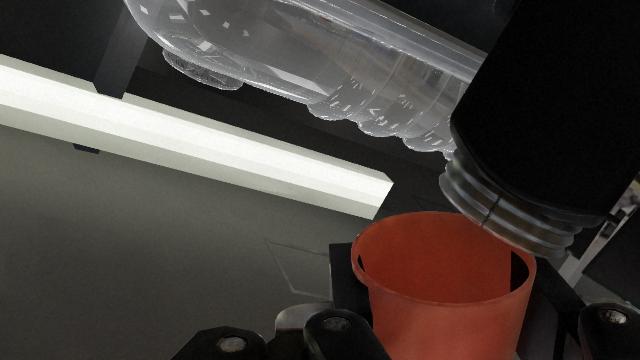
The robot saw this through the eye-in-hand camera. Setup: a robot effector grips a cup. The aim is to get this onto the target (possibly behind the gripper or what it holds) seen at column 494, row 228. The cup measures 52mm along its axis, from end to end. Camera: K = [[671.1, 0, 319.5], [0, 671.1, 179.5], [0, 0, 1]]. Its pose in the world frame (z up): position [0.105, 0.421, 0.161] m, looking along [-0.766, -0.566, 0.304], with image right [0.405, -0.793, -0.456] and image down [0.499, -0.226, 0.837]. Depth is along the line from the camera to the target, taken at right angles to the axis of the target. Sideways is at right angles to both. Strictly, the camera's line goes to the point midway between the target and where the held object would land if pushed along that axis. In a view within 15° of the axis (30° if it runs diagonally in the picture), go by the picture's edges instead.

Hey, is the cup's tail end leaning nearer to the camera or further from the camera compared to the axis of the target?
Further
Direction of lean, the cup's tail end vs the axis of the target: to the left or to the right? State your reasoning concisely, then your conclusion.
Leading end at (442, 250)
20 mm back along its center line: (437, 325)
If it were straight, that would be at (397, 320)
The difference has a component of 35.9 px to the right
At about 4.43 px/mm, that's 35.9 / 4.43 = 8.1 mm
Its tail end leans asin(8.1 / 20) = 24° that way, so its leading end points to the left
So: Right
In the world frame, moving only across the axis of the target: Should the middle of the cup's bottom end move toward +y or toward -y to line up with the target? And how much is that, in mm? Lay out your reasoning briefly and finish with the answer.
Move to the right ≈ 6.7 mm, along [0.77, -0.64, 0.00]
Move further from the camera ≈ 2.4 mm, along [-0.64, -0.77, 0.00]
y: 6.7 × -0.64 + 2.4 × -0.77 = -6.1 mm
So: 6.1 mm -y
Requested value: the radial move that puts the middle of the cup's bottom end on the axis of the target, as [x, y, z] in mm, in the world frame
[3.6, -6.2, 0.0]
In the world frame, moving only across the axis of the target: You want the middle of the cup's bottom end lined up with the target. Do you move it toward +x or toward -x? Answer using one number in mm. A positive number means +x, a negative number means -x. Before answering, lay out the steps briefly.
Move to the right ≈ 6.7 mm, along [0.77, -0.64, 0.00]
Move further from the camera ≈ 2.4 mm, along [-0.64, -0.77, 0.00]
x: 6.7 × 0.77 + 2.4 × -0.64 = 3.6 mm
So: 3.6
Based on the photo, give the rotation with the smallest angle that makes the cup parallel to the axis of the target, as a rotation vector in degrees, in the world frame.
[-27, -9, 0]
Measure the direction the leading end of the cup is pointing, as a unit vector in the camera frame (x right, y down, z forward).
[-0.02, -0.91, -0.40]
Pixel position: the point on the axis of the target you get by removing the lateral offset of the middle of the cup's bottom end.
(470, 264)
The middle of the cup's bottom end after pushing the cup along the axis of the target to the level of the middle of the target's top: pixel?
(465, 214)
